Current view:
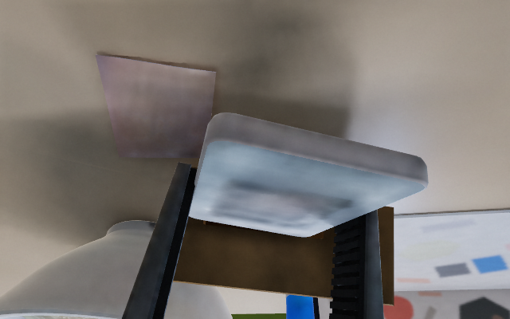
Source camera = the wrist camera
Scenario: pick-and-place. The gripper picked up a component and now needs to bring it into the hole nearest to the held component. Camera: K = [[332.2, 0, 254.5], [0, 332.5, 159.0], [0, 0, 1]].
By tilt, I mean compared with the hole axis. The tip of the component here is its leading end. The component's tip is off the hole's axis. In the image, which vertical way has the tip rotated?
Down
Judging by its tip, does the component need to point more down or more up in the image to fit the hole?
up
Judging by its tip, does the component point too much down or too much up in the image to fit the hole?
down
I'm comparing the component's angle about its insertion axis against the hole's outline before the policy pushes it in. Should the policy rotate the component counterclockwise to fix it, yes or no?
Yes.
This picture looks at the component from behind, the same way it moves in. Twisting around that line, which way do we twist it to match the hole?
Counterclockwise.
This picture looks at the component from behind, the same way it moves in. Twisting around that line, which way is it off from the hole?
Clockwise.
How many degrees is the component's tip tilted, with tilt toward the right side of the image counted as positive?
-7°
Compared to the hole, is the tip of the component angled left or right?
Left.
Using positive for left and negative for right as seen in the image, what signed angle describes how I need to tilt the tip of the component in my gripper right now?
-7°
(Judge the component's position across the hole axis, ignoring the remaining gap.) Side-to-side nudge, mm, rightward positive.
8.6 mm
